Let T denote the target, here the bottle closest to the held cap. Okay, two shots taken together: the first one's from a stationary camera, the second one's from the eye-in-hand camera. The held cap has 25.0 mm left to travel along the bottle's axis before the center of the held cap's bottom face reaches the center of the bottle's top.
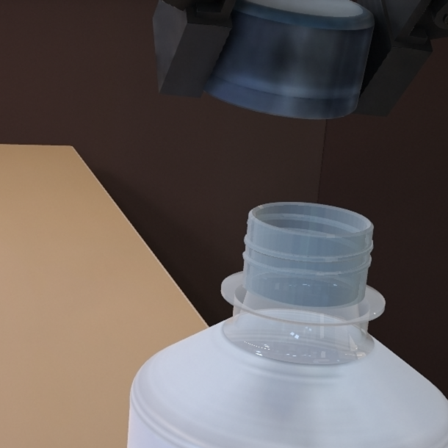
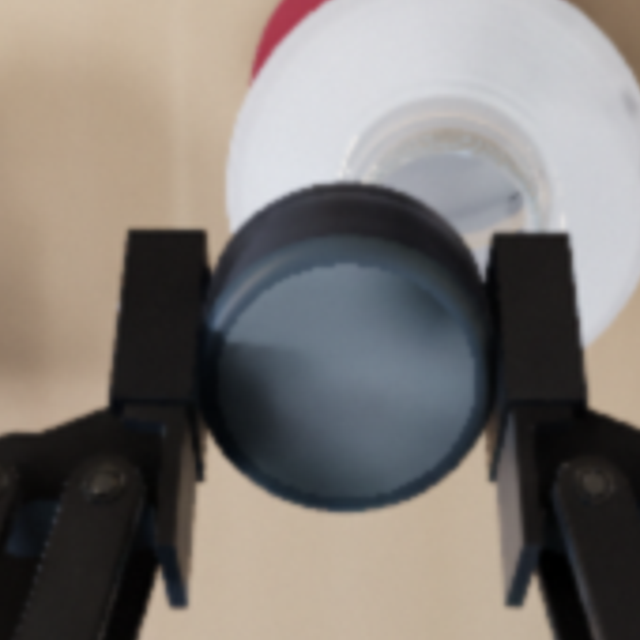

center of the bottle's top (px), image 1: (310, 217)
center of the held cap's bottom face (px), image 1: (274, 92)
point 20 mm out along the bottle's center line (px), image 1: (322, 117)
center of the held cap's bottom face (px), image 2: (346, 313)
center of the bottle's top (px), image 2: (446, 239)
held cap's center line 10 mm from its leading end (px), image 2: (346, 351)
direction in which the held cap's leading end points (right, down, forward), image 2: [-0.02, -0.31, 0.95]
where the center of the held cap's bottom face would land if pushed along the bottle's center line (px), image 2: (357, 261)
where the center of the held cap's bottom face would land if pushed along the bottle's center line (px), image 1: (261, 221)

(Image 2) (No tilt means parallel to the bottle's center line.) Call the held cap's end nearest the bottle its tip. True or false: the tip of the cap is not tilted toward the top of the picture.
False

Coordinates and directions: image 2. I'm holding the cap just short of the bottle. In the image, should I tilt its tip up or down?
Down

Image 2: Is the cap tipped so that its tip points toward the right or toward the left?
Its tip points toward the left.

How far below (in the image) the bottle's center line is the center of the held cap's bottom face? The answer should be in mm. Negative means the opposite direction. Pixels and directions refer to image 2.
2.9

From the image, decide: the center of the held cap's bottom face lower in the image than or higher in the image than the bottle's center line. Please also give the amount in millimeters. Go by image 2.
2.9 mm lower

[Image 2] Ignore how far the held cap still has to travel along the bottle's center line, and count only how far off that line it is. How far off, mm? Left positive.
11.3 mm
